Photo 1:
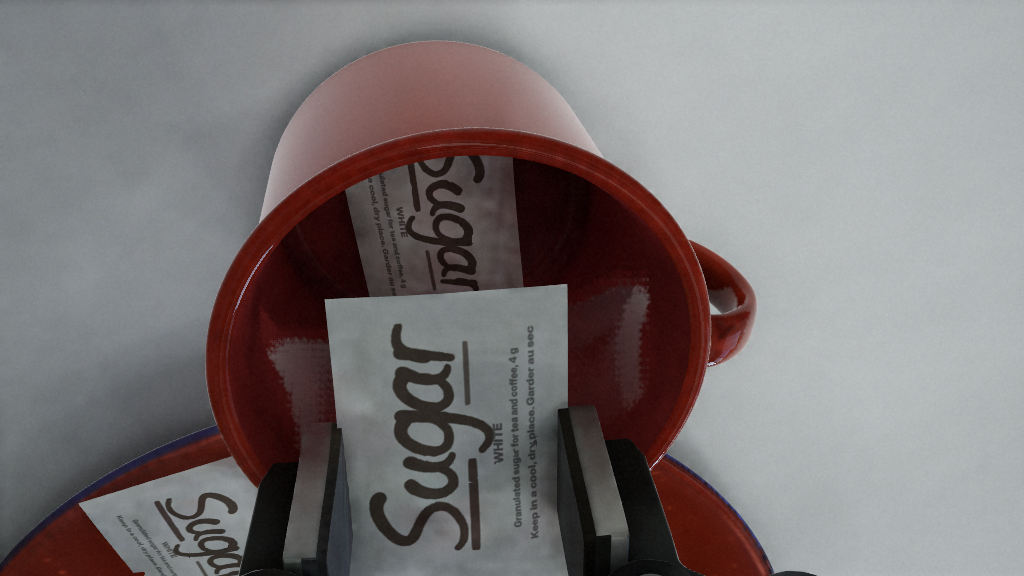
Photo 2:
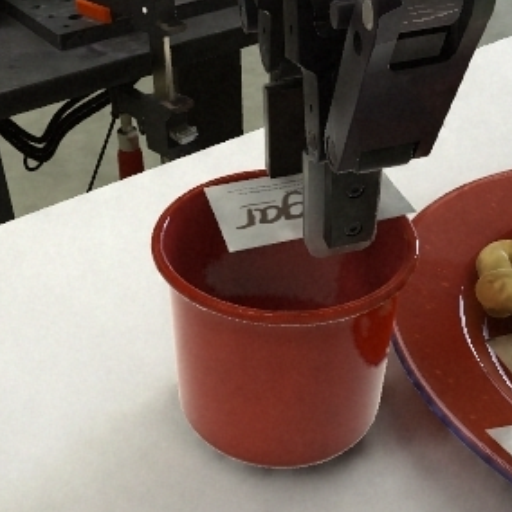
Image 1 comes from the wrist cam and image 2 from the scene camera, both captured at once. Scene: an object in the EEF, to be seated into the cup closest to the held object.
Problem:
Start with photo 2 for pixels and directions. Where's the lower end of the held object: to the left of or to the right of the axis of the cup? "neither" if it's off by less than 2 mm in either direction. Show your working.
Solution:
Leading end at (298, 204), cup at (284, 232)
Gap along the axis ≈ 12.6 mm
Pushed straight in, it lands at (297, 236)
Its miss has a component of 13.2 px right
Scale that way ≈ 2.94 px/mm
Offset = 13.2 / 2.94 = 4.5 mm
Final answer: Right

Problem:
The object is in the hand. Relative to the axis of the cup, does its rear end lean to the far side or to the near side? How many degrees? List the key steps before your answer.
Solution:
If it were straight, the object would be seen about 58° from end-on
It's seen about 57° from end-on
Its rear end leans 58 - 57 = 1° to the near side, so its leading end points to the far side
Final answer: Near side, 1°

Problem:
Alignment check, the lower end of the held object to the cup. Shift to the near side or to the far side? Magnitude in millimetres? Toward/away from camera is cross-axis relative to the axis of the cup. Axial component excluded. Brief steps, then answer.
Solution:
Photo 2: leading end at (298, 204), cup at (284, 232)
Photo 1: leading end at (458, 436), cup at (468, 375)
Let g be the gap along the axis, d the offset away from photo 2's camera, and s the offset to the right in photo 2
s ≈ 4.5 mm
In photo 2 it looks 9.4 mm out along the axis: 0.83 g + 0.56 d - 0.01 s = 9.4
In photo 1 it looks -3.7 mm across the axis (right is positive): 0.89 d - 0.45 s = -3.7
Solving: g = 12.6 mm, d = -1.9 mm
Final answer: Far side, 1.9 mm

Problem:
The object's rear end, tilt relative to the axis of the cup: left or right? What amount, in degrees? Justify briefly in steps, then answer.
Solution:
Leading end at (298, 204)
10 mm back along its center line: (297, 178)
If it were straight, that would be at (299, 177)
The difference has a component of 2.1 px left
At about 3.11 px/mm, that's 2.1 / 3.11 = 0.7 mm
Its rear end leans asin(0.7 / 10) = 4° that way, so its leading end points right
Final answer: Left, 4°

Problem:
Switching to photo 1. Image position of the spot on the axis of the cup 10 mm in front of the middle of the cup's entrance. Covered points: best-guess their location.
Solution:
(475, 408)

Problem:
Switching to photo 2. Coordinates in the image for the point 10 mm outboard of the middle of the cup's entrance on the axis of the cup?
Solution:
(285, 207)

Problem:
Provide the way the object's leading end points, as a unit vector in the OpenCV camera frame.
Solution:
[0.09, 0.78, 0.62]

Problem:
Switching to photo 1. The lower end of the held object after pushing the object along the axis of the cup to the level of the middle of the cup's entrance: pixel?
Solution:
(451, 393)
